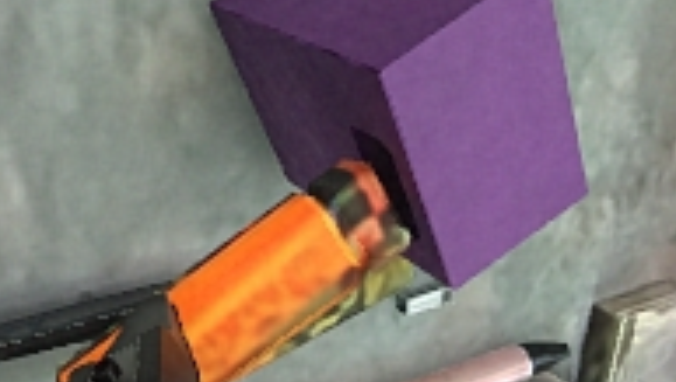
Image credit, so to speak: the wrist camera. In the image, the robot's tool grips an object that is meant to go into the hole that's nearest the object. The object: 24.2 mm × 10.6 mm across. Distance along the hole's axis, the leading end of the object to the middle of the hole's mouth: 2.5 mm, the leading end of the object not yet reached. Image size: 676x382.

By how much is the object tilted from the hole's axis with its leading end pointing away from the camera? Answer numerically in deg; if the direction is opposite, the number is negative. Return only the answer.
-2
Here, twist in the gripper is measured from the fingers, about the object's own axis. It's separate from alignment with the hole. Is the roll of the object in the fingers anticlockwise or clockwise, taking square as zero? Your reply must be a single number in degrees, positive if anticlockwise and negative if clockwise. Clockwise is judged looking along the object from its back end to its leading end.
9
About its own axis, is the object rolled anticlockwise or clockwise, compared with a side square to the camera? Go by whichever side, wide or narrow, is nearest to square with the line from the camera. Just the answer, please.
Clockwise
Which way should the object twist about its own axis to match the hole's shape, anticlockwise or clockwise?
Clockwise
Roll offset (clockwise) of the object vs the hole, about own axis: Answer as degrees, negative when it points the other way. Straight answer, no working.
-18
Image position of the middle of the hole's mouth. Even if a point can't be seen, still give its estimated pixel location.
(386, 186)
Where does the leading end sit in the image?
(383, 198)
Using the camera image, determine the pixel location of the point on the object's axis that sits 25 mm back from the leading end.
(293, 265)
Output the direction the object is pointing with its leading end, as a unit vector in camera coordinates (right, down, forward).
[0.80, -0.60, 0.04]
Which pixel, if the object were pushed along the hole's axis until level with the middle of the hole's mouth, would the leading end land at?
(392, 192)
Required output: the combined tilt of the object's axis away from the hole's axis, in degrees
3
